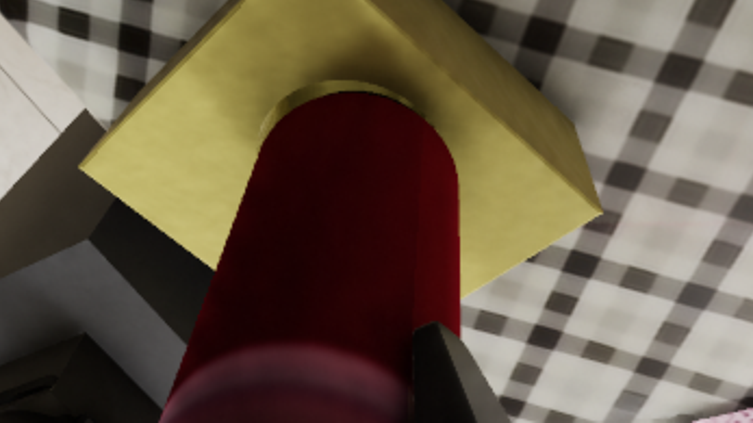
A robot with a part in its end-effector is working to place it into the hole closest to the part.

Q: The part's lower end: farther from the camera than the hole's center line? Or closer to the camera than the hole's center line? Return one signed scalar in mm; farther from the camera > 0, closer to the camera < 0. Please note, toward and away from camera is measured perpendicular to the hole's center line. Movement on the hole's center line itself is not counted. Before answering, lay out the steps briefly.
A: Leading end at (358, 168), hole at (350, 161)
Gap along the axis ≈ 4.4 mm
Pushed straight in, it lands at (360, 156)
Its miss has a component of 7.1 px closer to the camera
Scale that way ≈ 3.0 px/mm
Offset = 7.1 / 3.0 = 2.4 mm
Answer: -2.4
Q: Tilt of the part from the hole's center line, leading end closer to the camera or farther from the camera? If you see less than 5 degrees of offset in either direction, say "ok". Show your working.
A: If it were straight, the part would be seen about 42° from end-on
It's seen about 33° from end-on
Its rear end leans 42 - 33 = 9° closer to the camera, so its leading end points farther from the camera
Answer: farther
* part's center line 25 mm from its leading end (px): (347, 234)
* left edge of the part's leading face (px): (274, 150)
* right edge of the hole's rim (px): (444, 181)
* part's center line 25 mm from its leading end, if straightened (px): (344, 248)
